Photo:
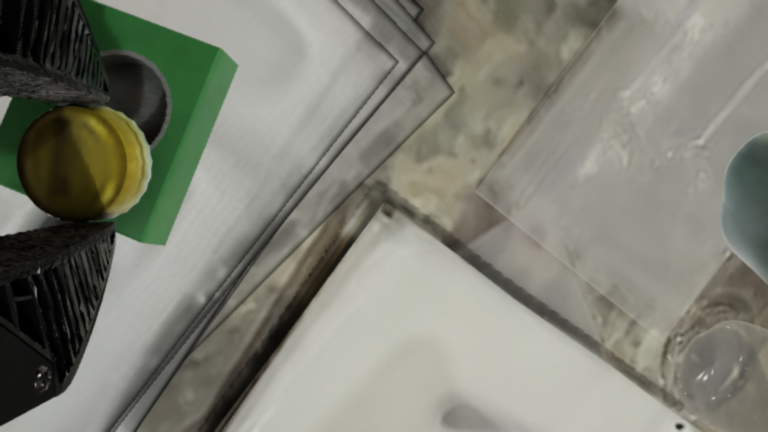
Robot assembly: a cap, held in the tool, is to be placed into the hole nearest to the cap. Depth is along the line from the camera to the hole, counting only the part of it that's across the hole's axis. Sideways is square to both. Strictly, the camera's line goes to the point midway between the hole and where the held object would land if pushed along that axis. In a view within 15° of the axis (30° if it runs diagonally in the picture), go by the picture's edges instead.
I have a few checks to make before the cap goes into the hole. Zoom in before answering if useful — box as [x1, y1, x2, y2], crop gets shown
[0, 0, 430, 430]
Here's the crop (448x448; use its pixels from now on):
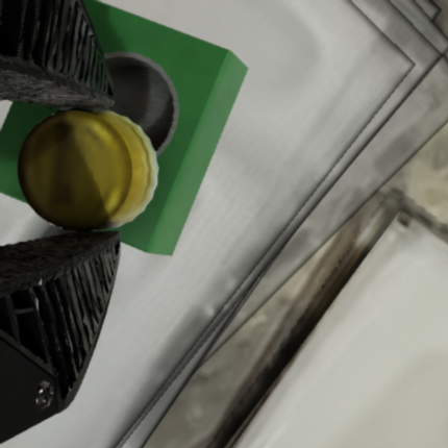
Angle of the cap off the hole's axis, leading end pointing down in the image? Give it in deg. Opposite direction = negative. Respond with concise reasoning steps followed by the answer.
Leading end at [100, 169]
10 mm back along its center line: [81, 170]
If it were straight, that would be at [81, 163]
The difference has a component of 6.0 px down in the image
At about 4.43 px/mm, that's 6.0 / 4.43 = 1.4 mm
Its back end leans asin(1.4 / 10) = 8° that way, so its leading end points up in the image
Answer: -8
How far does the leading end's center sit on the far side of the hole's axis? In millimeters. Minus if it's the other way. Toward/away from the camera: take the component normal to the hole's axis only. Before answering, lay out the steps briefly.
Leading end at [100, 169], hole at [119, 111]
Gap along the axis ≈ 14.6 mm
Pushed straight in, it lands at [125, 178]
Its miss has a component of 32.7 px towards the camera
Scale that way ≈ 3.74 px/mm
Offset = 32.7 / 3.74 = 8.7 mm
Answer: -8.7
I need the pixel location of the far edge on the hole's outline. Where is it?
[69, 91]
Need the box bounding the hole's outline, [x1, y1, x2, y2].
[64, 56, 174, 167]
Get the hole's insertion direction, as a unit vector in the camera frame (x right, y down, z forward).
[0.08, 0.08, 0.99]
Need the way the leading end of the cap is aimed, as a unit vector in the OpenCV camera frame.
[0.08, -0.07, 0.99]
